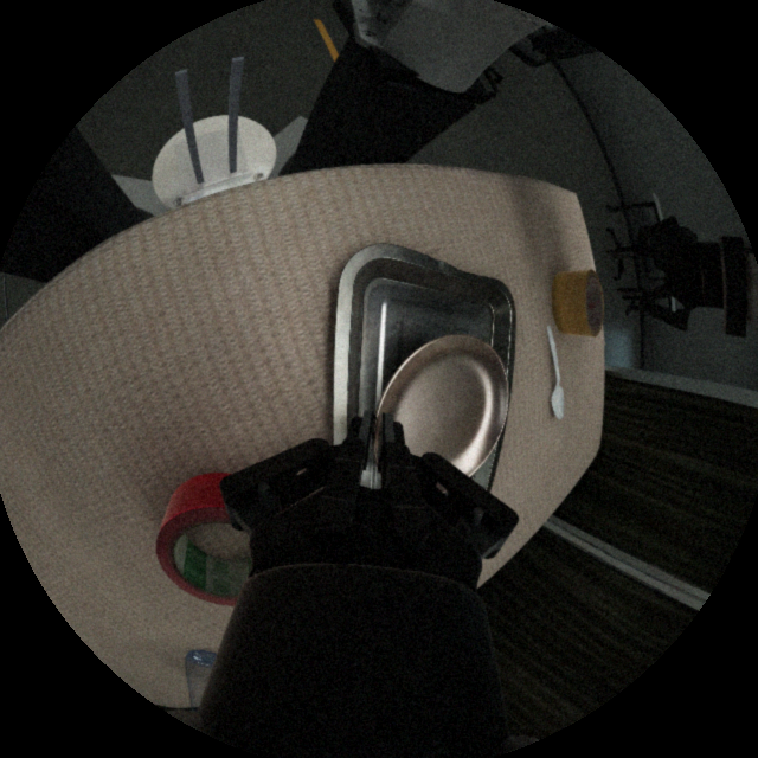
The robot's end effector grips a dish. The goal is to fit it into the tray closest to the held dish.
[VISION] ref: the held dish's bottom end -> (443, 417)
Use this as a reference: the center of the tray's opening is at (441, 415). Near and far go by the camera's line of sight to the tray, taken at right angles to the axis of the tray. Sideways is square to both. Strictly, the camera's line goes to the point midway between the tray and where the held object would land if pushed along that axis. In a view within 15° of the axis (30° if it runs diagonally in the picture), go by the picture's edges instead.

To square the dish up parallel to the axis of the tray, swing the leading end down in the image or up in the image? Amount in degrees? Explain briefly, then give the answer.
Leading end at (443, 417)
10 mm back along its center line: (451, 421)
If it were straight, that would be at (451, 420)
The difference has a component of 0.9 px down in the image
At about 1.25 px/mm, that's 0.9 / 1.25 = 0.7 mm
Its tail end leans asin(0.7 / 10) = 4° that way, so its leading end points up in the image
Answer: Down, 4 degrees
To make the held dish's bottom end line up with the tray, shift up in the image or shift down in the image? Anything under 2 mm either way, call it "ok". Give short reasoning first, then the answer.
Leading end at (443, 417), tray at (441, 415)
Gap along the axis ≈ 5.2 mm
Pushed straight in, it lands at (439, 416)
Its miss has a component of 1.1 px down in the image
Scale that way ≈ 1.19 px/mm
Offset = 1.1 / 1.19 = 0.9 mm
Answer: ok
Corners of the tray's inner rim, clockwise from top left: (356, 254), (510, 294), (482, 504), (345, 548)
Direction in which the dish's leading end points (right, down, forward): [-0.42, -0.22, 0.88]
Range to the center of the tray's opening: 23.3 cm
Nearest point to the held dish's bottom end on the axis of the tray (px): (445, 417)
